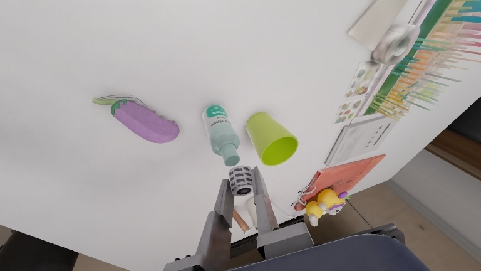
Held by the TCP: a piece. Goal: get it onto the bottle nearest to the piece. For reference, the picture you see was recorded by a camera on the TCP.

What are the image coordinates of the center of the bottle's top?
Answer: [232, 161]
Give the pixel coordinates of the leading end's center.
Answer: [239, 172]
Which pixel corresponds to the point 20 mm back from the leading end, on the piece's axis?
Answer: [243, 188]
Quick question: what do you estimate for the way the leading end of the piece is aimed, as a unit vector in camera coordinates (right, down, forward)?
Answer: [-0.19, -0.70, 0.69]
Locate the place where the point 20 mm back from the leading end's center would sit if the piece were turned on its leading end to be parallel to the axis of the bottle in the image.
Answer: [245, 187]
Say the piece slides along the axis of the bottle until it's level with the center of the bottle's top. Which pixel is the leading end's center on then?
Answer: [235, 160]
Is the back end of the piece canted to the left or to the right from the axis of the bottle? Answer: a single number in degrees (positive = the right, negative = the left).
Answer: -8.5
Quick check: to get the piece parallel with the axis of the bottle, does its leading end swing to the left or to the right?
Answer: left
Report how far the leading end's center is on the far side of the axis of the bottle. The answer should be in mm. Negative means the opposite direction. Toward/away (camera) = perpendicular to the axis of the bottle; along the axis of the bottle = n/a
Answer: 2
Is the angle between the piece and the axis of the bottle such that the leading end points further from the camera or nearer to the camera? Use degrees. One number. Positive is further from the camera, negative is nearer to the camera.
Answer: -3.4
